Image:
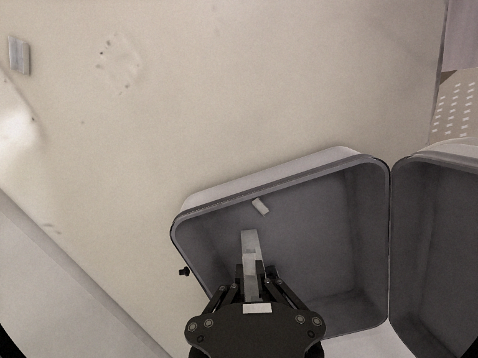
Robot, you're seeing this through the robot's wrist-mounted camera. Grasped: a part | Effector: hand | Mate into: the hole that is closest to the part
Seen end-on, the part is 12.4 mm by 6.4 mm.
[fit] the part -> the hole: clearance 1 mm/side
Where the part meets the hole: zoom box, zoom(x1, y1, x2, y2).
zoom(200, 250, 300, 350)
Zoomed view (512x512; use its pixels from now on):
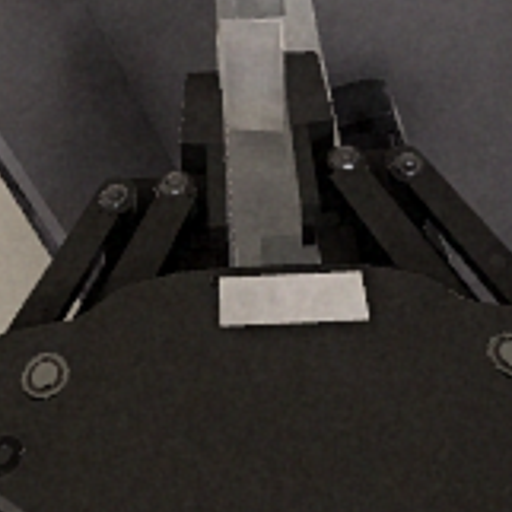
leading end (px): (256, 142)
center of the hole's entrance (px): (292, 253)
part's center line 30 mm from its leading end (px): (250, 38)
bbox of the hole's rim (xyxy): [257, 231, 329, 277]
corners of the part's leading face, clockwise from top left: (228, 126), (287, 130), (286, 159), (225, 154)
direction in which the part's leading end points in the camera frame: [0.06, 0.90, 0.43]
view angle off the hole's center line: 31 degrees
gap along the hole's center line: 31.9 mm
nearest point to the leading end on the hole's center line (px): (287, 156)
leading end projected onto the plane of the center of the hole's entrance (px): (263, 239)
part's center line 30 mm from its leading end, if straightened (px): (248, 37)
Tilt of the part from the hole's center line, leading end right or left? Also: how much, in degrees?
left, 1 degree
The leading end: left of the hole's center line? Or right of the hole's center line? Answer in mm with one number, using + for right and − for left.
-6.2
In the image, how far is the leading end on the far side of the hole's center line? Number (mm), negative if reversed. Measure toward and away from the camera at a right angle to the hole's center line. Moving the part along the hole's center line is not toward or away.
3.3
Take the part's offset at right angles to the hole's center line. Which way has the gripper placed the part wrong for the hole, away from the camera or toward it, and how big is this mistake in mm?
Away from the camera, 3.3 mm.
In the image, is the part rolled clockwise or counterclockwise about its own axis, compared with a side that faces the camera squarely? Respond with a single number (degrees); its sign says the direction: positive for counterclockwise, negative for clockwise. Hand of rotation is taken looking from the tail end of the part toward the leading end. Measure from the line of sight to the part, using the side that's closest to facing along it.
-7
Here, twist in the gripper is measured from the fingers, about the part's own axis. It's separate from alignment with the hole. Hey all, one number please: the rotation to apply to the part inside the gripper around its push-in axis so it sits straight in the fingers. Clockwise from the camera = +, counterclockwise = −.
-8°
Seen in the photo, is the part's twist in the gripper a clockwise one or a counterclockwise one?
It's a clockwise twist.
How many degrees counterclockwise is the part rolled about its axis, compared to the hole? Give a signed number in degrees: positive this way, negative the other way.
-10
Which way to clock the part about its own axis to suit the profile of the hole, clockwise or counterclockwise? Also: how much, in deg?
counterclockwise, 10 degrees
